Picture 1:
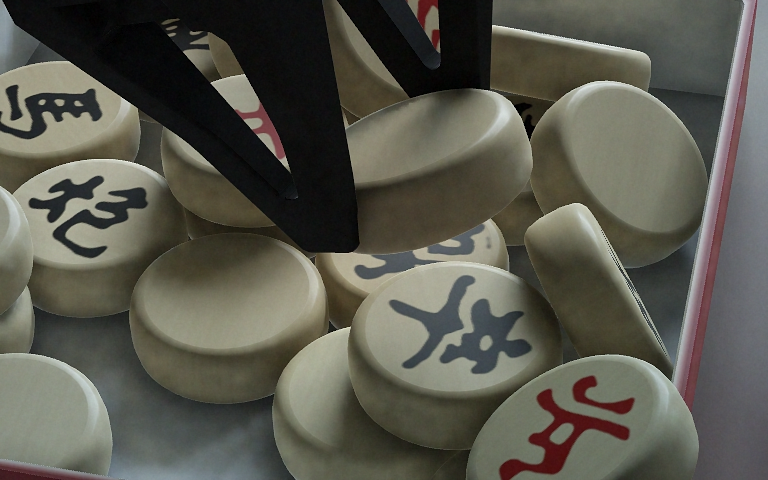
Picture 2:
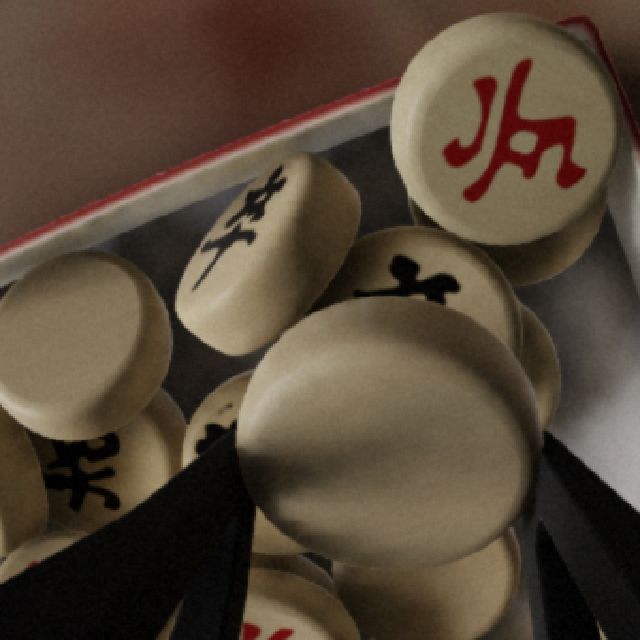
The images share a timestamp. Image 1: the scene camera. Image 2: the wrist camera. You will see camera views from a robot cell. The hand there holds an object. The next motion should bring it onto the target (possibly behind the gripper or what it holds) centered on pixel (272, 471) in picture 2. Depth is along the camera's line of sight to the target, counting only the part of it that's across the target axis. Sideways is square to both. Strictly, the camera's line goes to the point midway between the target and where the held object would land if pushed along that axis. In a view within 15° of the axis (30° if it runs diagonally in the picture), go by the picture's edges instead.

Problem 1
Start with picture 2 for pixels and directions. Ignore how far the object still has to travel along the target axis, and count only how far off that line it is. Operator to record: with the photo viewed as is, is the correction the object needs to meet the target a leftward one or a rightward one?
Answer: Leftward

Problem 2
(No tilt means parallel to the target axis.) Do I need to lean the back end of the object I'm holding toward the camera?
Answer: Yes.

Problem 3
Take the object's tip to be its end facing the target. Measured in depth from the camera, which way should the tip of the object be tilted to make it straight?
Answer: Away from the camera

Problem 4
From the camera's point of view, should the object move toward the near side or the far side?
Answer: Toward the far side.

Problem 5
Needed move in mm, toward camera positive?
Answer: -34.5 mm
